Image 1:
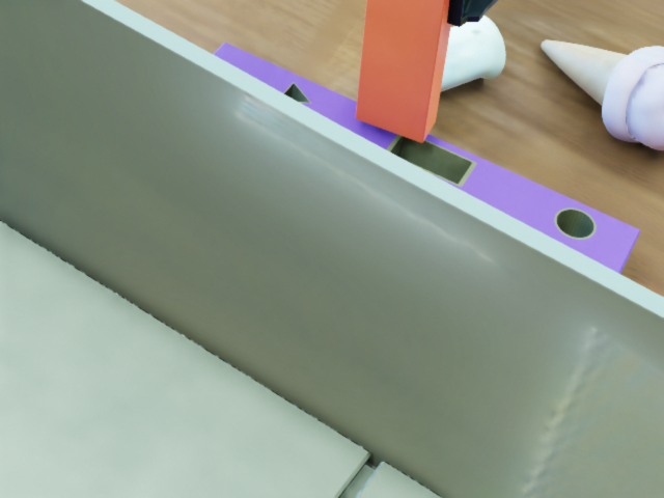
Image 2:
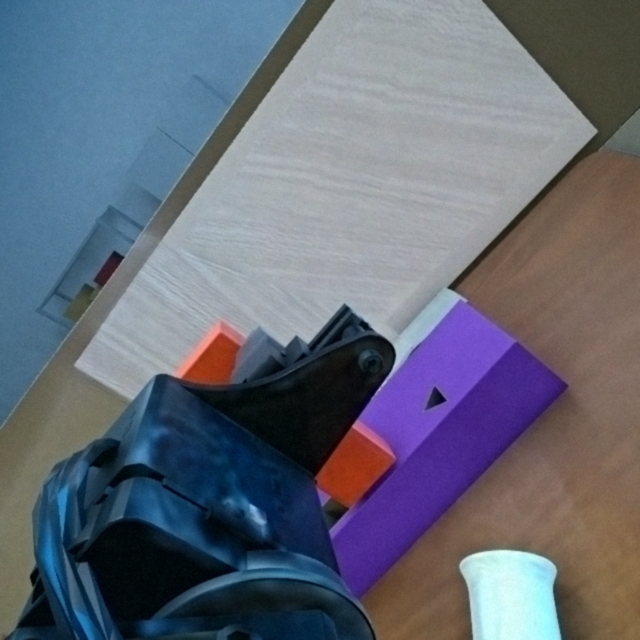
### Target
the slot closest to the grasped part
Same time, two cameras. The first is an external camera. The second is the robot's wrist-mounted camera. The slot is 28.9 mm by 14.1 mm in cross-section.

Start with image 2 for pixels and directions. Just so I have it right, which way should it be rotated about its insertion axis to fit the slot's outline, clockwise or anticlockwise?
Clockwise
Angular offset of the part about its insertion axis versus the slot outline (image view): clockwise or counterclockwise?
counterclockwise
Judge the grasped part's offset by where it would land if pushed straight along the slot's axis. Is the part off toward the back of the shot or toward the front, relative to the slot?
Toward the front
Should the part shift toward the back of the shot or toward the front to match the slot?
Toward the back
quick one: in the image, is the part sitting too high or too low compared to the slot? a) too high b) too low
a
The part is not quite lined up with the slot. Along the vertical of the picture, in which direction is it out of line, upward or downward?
Upward
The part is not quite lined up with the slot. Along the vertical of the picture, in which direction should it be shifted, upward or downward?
Downward
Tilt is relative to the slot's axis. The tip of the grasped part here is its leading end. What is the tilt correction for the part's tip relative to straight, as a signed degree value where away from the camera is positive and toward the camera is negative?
+2°
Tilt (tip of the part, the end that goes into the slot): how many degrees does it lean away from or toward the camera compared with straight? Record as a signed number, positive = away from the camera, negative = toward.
-2°
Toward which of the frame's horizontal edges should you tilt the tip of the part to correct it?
Toward the top edge
